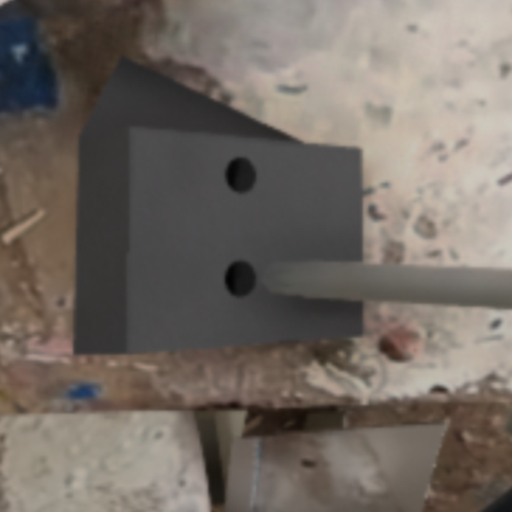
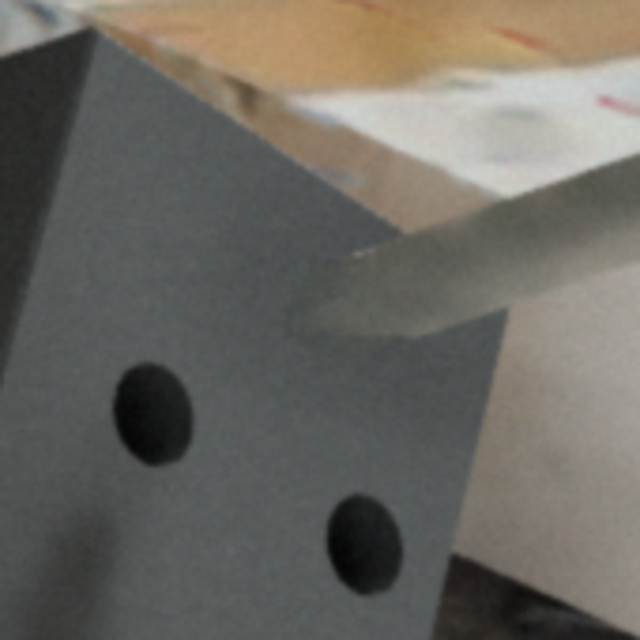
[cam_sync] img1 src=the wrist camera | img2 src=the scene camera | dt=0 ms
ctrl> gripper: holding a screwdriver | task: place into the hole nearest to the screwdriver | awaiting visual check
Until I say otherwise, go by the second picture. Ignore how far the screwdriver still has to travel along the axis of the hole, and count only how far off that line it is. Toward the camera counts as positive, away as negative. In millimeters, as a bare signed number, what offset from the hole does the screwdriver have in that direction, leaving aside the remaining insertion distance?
-2.3

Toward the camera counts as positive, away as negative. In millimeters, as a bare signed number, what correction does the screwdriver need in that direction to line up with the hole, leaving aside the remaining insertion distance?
2.3

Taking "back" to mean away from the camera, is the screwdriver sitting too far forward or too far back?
too far back

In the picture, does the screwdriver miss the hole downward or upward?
It misses upward in the picture.

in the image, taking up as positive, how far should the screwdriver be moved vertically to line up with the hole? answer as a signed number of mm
-3.1 mm

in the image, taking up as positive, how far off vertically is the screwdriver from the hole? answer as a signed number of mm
+3.1 mm

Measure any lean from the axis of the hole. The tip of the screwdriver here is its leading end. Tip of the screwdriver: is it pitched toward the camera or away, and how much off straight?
Away, 4°

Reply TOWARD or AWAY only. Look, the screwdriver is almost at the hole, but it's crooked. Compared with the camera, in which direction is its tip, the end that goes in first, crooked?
AWAY

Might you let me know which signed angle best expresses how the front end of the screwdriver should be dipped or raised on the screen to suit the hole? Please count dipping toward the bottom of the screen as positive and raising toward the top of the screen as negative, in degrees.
-2°

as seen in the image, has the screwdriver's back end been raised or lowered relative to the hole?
it's been raised.
